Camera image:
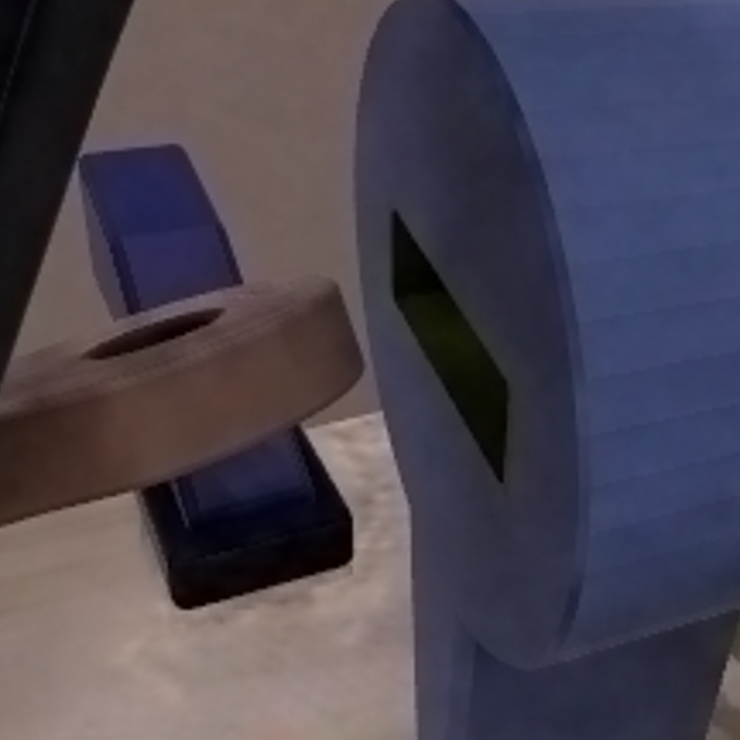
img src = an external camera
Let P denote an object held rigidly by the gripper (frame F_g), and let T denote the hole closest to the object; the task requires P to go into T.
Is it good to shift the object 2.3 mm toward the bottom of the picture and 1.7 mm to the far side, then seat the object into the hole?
No. Tilt the object's back end 10° toward the top of the picture and 7° to the near side, pivoting on its leading end. Twist it 24° clockwise, as seen from its back end. Then make that move, and slide it straight in.

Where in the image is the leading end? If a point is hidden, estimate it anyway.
(349, 320)

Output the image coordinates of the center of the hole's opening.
(443, 335)

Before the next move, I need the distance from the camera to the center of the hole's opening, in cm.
9.8 cm

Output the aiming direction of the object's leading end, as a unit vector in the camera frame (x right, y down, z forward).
[0.88, -0.33, 0.33]

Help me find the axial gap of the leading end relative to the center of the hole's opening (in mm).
7.4 mm

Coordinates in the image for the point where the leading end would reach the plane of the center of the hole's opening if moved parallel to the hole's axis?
(444, 306)

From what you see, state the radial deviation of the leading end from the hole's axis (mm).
2.8 mm
